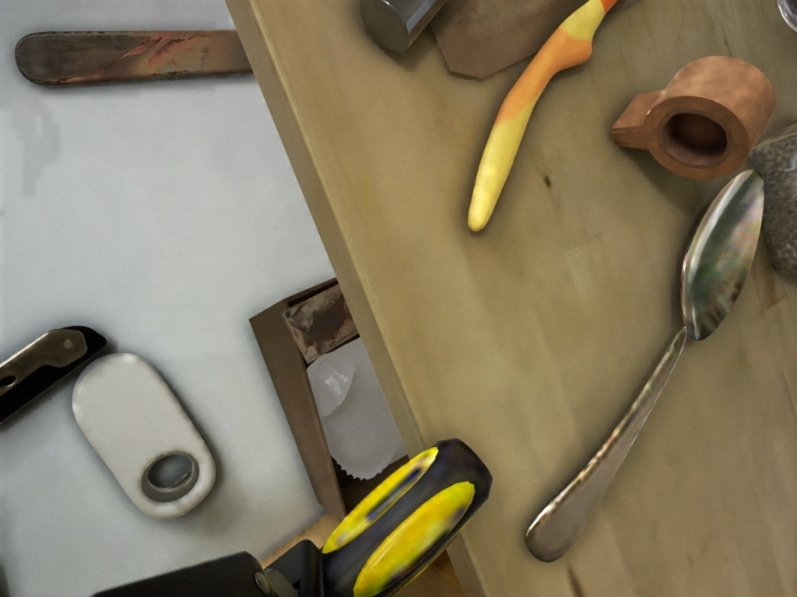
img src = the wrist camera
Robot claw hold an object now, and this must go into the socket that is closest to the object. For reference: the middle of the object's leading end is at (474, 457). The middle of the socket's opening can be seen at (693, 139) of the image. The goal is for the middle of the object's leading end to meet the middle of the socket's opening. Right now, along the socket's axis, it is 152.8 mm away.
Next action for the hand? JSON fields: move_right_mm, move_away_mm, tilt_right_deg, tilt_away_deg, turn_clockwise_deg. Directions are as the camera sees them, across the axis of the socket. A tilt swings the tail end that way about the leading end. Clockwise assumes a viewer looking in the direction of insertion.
{"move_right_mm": 0.3, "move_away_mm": -9.8, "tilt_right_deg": 12, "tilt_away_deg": 2, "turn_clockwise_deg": 0}
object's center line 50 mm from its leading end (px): (356, 568)
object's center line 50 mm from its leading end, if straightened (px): (381, 594)
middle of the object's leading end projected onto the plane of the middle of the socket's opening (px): (681, 155)
